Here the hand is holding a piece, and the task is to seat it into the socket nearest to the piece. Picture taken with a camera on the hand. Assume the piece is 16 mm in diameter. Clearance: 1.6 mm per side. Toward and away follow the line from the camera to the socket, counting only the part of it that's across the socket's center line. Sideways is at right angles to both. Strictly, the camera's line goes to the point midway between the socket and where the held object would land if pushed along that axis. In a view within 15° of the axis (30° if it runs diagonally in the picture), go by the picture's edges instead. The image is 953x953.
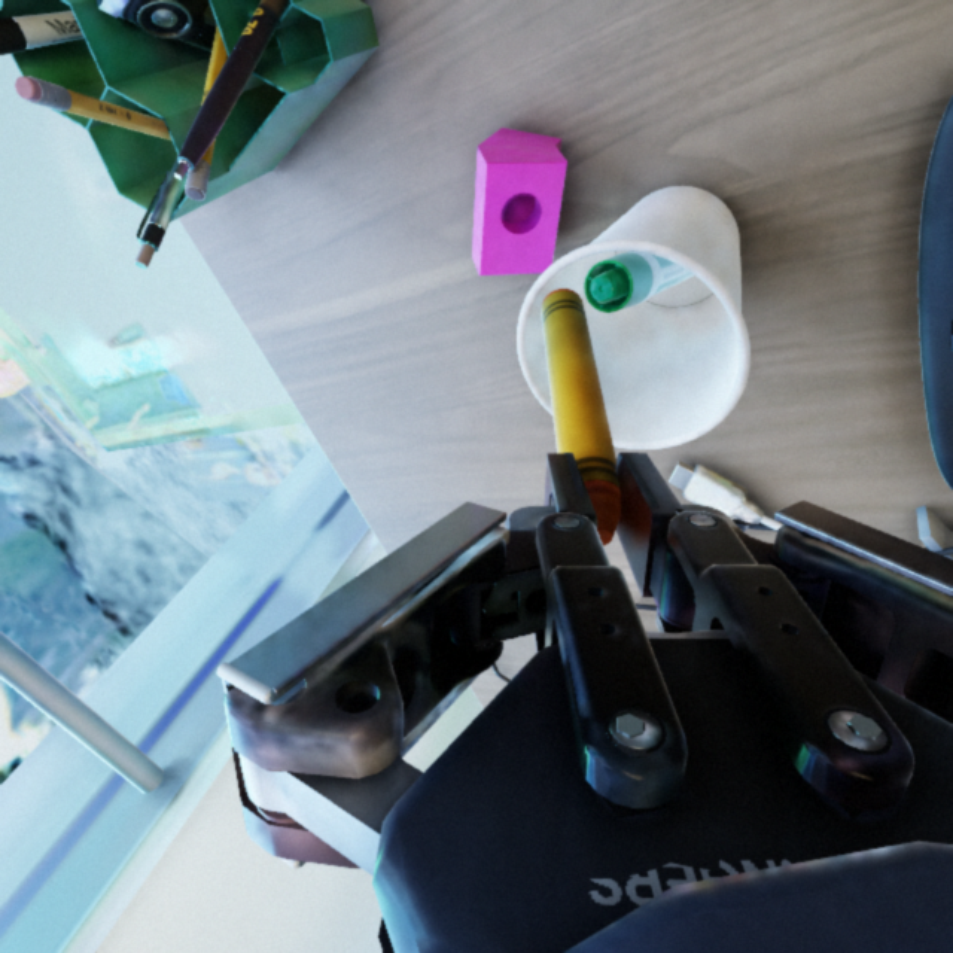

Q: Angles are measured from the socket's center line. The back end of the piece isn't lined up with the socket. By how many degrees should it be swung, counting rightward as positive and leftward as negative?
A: +9°
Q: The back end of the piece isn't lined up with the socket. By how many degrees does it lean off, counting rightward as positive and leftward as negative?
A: -9°
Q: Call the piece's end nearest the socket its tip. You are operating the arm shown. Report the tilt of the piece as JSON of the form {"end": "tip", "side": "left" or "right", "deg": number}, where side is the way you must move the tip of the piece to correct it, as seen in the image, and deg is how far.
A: {"end": "tip", "side": "left", "deg": 9}
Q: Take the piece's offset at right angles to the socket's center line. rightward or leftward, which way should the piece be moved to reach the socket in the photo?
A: rightward
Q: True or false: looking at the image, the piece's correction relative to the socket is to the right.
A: True
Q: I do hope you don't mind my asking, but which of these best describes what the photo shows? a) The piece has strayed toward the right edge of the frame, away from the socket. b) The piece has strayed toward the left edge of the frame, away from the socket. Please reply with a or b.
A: b
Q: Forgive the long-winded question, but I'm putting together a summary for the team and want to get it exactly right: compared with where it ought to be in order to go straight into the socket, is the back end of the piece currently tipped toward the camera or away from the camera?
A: Toward
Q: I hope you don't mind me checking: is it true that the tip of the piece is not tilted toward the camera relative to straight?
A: Yes
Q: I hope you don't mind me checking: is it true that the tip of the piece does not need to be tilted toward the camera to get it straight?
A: No
